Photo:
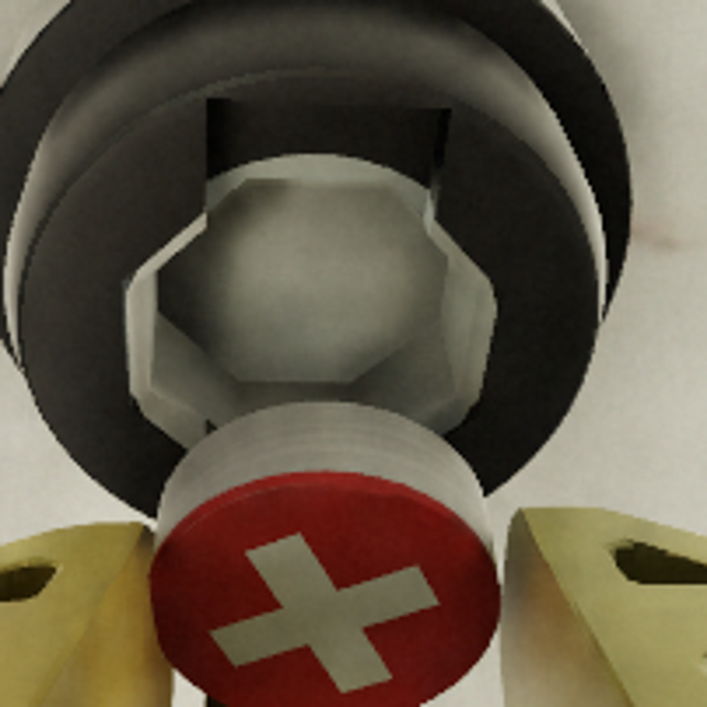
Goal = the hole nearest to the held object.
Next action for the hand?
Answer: Tilt the held object's tail end 3.0 degrees to the right, pivoting on its leading end. Move the held object 8.2 mm toward the viewer. Then slide it straight in.

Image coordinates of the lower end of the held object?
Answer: x=322, y=529

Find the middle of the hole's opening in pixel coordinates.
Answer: x=310, y=330

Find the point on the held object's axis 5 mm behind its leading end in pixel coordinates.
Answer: x=322, y=583

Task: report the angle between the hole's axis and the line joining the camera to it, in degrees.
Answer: 34.4

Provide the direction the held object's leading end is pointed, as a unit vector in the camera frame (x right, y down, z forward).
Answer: [0.02, -0.62, 0.78]

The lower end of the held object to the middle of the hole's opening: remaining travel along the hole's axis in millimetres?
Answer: 11.6 mm

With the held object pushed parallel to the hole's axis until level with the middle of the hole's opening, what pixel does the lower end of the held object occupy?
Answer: x=314, y=421
